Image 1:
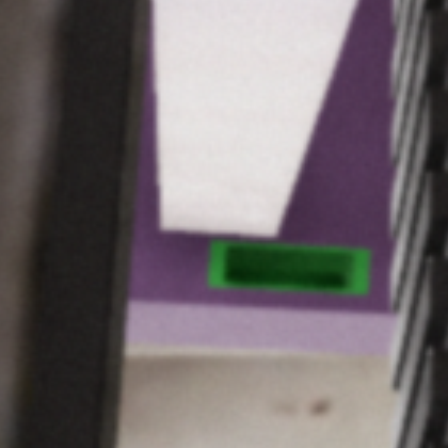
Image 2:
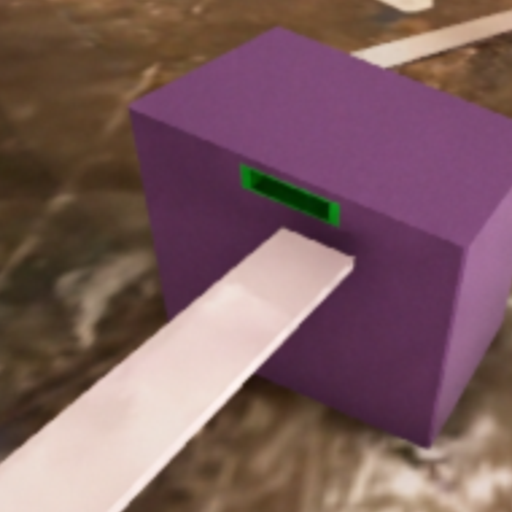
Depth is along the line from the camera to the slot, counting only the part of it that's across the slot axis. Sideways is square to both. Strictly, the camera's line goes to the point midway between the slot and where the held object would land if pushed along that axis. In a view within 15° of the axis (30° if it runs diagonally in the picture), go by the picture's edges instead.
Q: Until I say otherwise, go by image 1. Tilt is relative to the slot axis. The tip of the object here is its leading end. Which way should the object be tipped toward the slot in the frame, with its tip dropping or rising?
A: dropping
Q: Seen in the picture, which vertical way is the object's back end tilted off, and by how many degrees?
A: Down, 3°
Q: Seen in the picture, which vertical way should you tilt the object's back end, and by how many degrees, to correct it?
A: Up, 3°
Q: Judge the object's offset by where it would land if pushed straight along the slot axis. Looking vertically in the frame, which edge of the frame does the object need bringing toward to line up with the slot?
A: The bottom edge
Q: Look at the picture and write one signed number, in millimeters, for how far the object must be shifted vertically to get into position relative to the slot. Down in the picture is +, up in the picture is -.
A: +5.0 mm
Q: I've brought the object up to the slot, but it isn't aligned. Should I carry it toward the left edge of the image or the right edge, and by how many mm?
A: The right edge, 9.7 mm
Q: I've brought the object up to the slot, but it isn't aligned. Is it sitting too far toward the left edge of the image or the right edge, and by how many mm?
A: The left edge, 9.7 mm
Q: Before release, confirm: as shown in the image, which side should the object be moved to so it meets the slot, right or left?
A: Right
